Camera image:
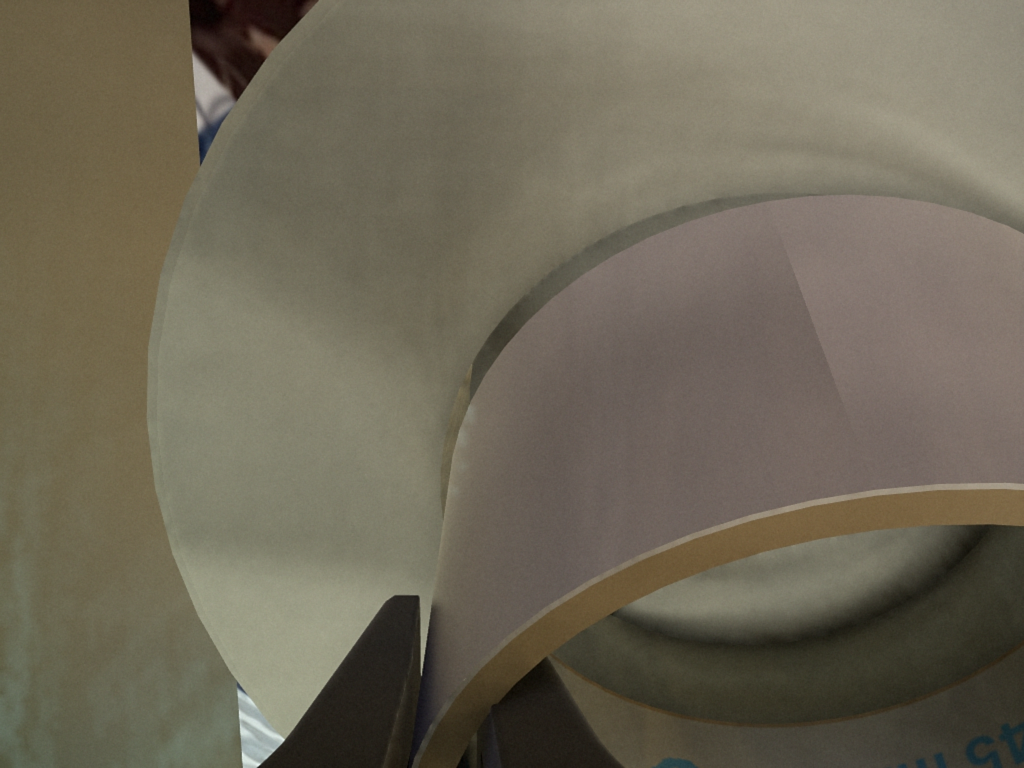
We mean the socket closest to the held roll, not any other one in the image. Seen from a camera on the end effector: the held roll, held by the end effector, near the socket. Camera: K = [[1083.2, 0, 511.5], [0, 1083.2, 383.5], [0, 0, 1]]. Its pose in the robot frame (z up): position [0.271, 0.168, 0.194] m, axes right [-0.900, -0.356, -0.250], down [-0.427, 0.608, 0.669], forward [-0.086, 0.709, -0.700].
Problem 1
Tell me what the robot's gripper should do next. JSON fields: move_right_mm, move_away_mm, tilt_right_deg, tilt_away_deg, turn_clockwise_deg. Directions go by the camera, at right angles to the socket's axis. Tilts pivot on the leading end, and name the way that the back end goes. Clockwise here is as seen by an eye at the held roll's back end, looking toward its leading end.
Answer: {"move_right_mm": -3.8, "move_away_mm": 4.8, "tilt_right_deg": -2, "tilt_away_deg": -10, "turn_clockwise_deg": 0}
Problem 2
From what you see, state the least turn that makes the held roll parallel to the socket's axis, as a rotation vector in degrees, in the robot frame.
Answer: [6, 7, 3]
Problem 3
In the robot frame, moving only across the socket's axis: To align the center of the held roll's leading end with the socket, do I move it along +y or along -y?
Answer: +y
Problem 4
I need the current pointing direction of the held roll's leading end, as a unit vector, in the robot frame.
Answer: [0.13, 0.24, -0.96]
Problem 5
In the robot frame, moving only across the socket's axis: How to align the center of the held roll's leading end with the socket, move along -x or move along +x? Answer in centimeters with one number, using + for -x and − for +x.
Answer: 0.0
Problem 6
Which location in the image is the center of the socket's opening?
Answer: (760, 511)
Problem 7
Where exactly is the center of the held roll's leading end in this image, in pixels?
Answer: (793, 515)
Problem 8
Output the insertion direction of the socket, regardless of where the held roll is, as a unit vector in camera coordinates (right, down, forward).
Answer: [0.11, -0.42, 0.90]
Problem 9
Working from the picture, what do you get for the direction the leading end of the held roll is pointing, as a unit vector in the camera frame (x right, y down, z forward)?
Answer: [0.04, -0.56, 0.83]
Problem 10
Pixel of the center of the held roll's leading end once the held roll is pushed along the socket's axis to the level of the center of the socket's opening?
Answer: (784, 474)
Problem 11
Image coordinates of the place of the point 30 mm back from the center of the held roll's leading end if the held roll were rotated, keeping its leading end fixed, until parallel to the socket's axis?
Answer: (831, 683)
